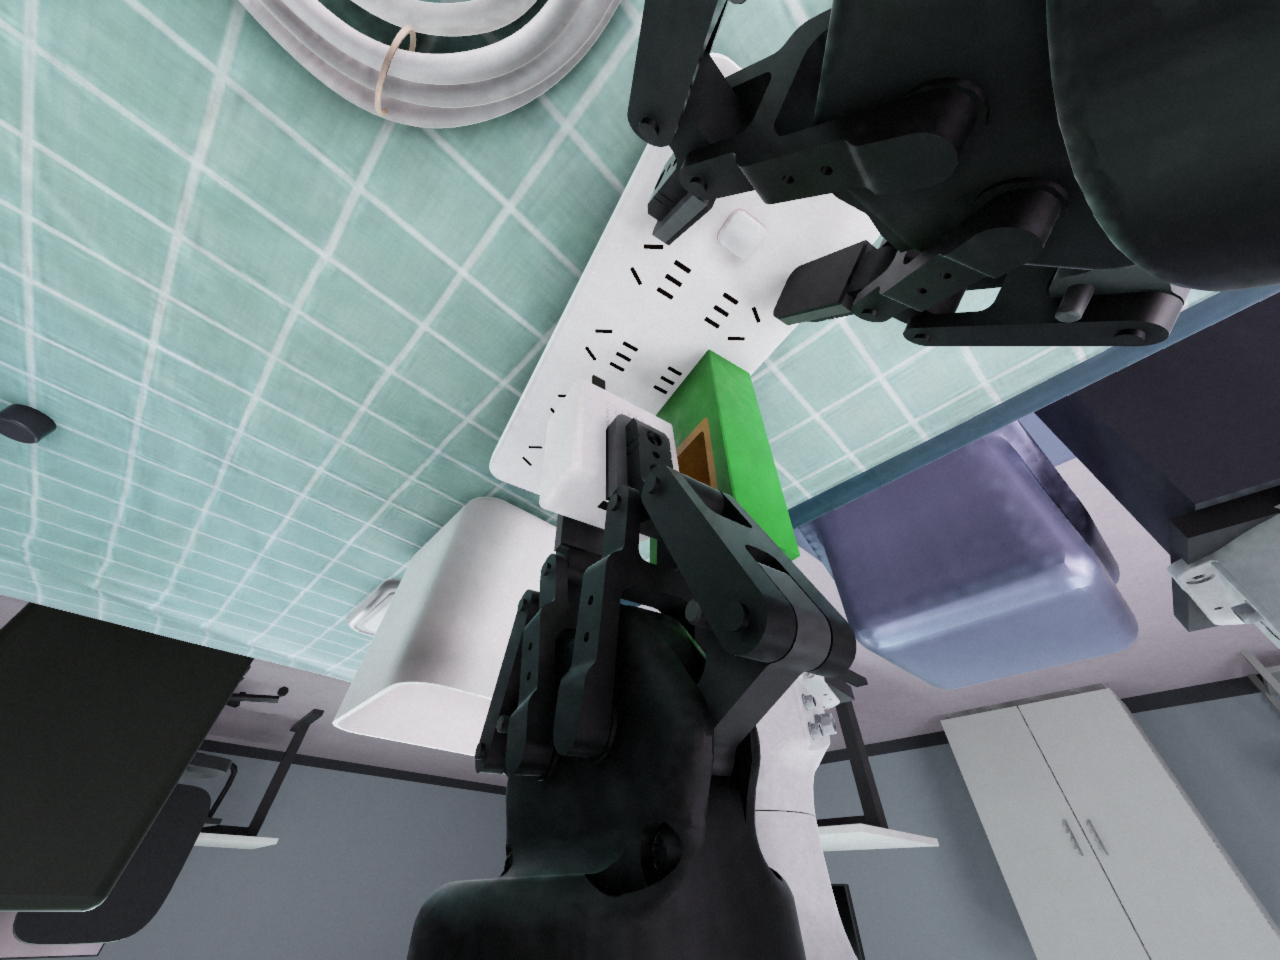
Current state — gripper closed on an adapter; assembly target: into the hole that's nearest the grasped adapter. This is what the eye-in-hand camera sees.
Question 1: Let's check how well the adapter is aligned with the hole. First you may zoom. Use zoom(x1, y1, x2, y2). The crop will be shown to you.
zoom(490, 370, 710, 590)
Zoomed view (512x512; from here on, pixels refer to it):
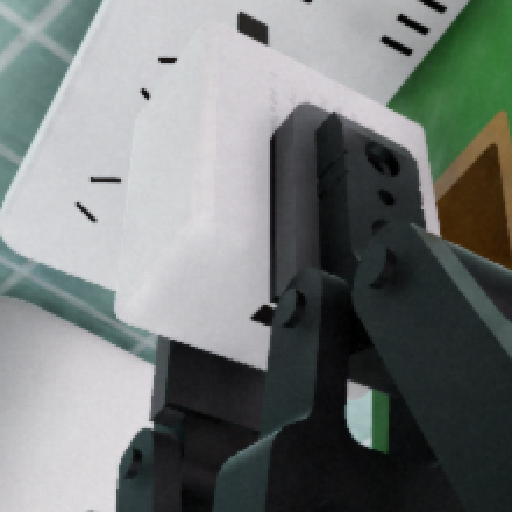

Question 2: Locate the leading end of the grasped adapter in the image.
(394, 260)

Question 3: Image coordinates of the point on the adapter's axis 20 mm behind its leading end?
(303, 221)

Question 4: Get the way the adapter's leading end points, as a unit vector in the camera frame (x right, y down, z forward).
[0.81, 0.34, 0.47]

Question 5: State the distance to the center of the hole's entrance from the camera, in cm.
17.4 cm

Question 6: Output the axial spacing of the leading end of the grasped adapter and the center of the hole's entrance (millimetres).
4.4

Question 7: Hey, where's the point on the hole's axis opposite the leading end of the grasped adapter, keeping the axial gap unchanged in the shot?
(434, 278)

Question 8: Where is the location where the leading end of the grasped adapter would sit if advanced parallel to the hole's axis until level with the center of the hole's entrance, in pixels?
(414, 269)

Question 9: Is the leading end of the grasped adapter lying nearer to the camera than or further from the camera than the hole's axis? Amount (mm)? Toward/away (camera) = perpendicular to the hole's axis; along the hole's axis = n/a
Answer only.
17.7 mm further

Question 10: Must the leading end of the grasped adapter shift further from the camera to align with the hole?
No

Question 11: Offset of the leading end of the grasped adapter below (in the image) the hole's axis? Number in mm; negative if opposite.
-0.1

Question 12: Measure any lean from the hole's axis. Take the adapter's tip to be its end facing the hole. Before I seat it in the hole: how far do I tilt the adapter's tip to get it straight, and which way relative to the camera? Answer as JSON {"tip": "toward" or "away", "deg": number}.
{"tip": "toward", "deg": 7}

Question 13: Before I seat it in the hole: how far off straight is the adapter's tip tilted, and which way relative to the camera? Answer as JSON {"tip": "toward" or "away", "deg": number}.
{"tip": "away", "deg": 7}
